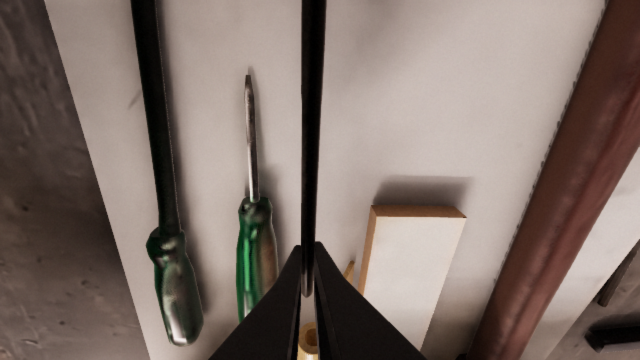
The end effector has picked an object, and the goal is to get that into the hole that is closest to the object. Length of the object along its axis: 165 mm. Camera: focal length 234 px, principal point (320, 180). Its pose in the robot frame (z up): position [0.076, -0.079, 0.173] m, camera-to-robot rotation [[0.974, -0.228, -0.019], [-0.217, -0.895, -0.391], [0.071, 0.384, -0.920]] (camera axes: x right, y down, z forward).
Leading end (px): (306, 296)
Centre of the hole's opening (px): (313, 337)
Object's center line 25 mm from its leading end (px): (307, 263)
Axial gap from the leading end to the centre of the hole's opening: 21.9 mm
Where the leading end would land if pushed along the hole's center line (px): (306, 324)
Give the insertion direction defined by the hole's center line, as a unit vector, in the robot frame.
[-0.25, -0.97, 0.00]
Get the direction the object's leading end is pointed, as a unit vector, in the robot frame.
[-0.25, -0.96, -0.11]
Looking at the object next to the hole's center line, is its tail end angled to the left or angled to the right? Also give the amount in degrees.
0.3° right
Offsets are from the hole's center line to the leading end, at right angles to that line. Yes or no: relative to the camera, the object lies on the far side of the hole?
Yes
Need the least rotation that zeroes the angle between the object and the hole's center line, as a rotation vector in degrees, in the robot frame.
[-6, 2, 0]
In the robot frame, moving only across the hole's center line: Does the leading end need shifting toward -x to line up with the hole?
No
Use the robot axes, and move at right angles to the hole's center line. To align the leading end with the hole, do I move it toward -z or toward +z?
+z
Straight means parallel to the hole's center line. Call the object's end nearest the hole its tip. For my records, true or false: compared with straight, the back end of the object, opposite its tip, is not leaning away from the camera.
True
